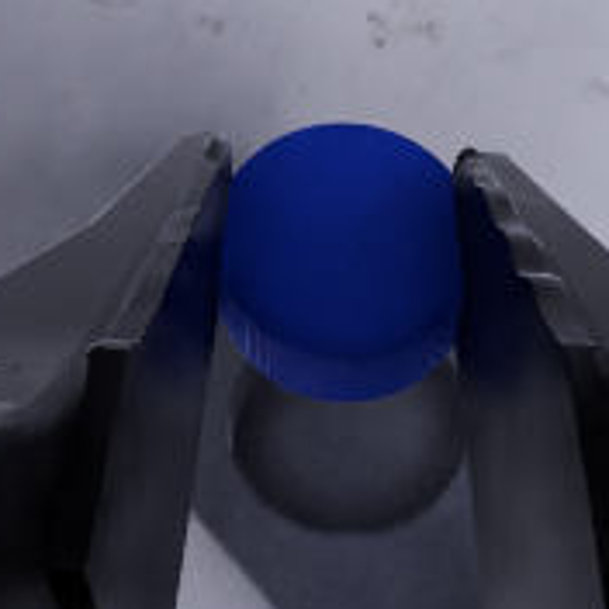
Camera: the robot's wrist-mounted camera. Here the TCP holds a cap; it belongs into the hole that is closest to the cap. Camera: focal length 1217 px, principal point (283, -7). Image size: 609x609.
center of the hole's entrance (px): (347, 413)
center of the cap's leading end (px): (342, 278)
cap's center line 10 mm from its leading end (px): (345, 237)
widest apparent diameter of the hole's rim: 243 px
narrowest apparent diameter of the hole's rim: 224 px
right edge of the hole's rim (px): (468, 406)
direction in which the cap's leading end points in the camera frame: [0.00, 0.65, 0.76]
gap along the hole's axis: 0.031 m
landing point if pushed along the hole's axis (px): (351, 409)
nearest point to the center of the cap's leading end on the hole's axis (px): (337, 282)

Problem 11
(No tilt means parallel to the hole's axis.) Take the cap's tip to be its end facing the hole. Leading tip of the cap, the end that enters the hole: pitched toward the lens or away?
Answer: Away

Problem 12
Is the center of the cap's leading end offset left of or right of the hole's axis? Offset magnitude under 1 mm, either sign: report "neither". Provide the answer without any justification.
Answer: neither

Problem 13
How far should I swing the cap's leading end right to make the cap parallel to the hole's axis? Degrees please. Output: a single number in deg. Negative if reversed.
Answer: 3.7
